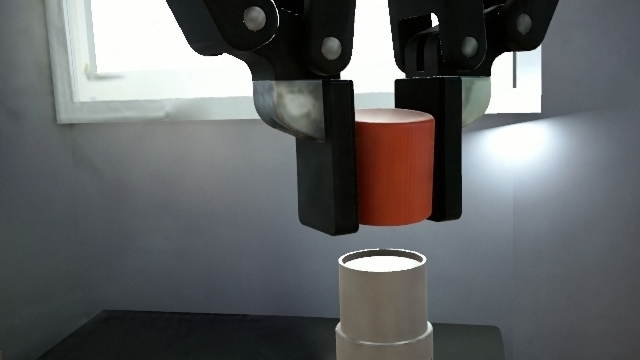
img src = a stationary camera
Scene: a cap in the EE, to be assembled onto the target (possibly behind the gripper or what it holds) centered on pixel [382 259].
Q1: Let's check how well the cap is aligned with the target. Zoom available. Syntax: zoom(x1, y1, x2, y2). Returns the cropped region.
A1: zoom(210, 70, 500, 360)
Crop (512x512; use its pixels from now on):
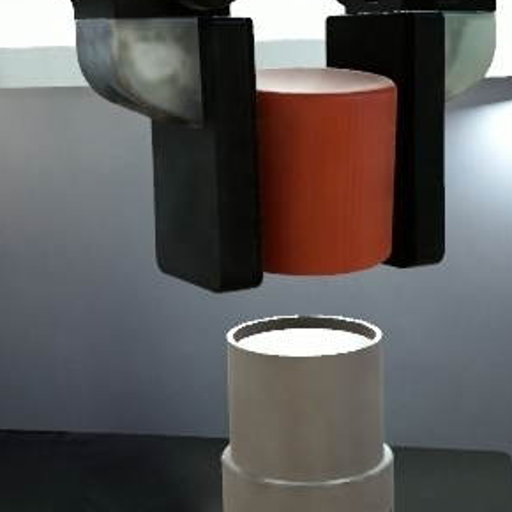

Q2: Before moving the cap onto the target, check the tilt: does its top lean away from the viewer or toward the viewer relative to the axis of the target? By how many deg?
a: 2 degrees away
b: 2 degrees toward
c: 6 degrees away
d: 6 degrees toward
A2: d

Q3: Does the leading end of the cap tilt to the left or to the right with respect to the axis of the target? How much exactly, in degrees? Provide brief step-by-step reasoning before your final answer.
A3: Leading end at (300, 248)
20 mm back along its center line: (304, 116)
If it were straight, that would be at (296, 114)
The difference has a component of 7.1 px to the right
At about 6.87 px/mm, that's 7.1 / 6.87 = 1.0 mm
Its top leans asin(1.0 / 20) = 3° that way, so its leading end points to the left
So: 3 degrees left

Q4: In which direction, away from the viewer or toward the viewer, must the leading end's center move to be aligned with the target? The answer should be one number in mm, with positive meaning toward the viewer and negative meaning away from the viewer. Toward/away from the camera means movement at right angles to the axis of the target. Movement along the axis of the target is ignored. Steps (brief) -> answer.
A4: Leading end at (300, 248), target at (303, 334)
Gap along the axis ≈ 14.2 mm
Pushed straight on, it lands at (302, 340)
Its miss has a component of 6.1 px toward the viewer
Scale that way ≈ 1.73 px/mm
Offset = 6.1 / 1.73 = 3.5 mm
So: -3.5
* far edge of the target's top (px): (303, 315)
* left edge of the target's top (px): (226, 335)
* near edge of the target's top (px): (304, 356)
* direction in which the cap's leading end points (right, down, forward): [-0.01, 0.97, 0.25]
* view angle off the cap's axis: 73 degrees
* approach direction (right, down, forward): [0.04, 0.99, 0.15]
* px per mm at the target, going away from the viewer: 1.7
